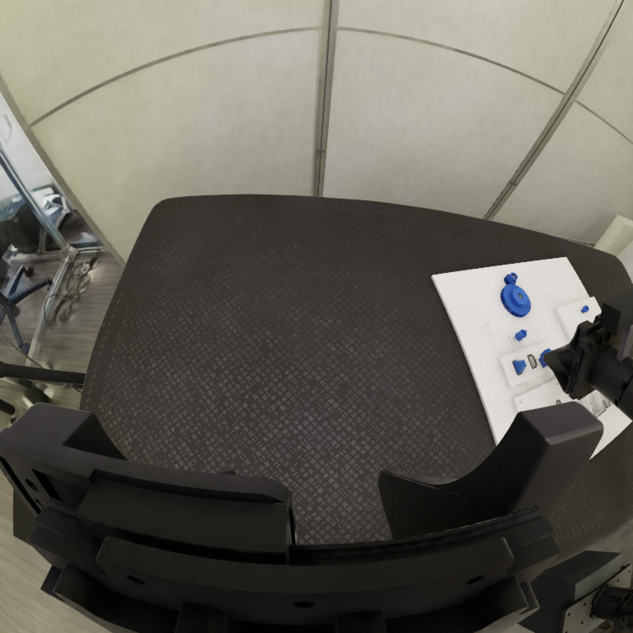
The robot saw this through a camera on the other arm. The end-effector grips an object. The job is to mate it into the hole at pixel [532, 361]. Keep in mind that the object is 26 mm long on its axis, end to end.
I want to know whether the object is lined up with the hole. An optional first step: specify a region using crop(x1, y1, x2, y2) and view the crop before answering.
crop(510, 320, 610, 420)
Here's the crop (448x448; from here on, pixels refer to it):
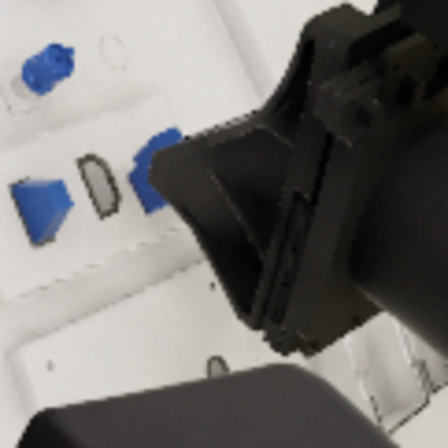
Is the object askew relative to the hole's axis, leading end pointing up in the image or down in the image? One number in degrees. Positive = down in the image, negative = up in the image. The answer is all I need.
9.5
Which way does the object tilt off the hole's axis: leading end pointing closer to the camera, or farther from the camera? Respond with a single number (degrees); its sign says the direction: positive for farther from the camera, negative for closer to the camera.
7.0
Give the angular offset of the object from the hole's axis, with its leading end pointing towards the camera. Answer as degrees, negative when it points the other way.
-7.0
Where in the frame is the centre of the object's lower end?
(144, 192)
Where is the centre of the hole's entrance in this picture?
(100, 184)
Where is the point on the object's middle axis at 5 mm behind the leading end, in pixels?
(150, 185)
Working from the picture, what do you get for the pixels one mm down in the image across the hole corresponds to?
2.8
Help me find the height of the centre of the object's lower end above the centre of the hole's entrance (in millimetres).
13
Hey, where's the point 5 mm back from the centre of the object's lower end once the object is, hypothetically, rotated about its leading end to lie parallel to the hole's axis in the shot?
(152, 187)
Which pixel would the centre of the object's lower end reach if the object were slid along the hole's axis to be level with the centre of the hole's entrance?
(122, 205)
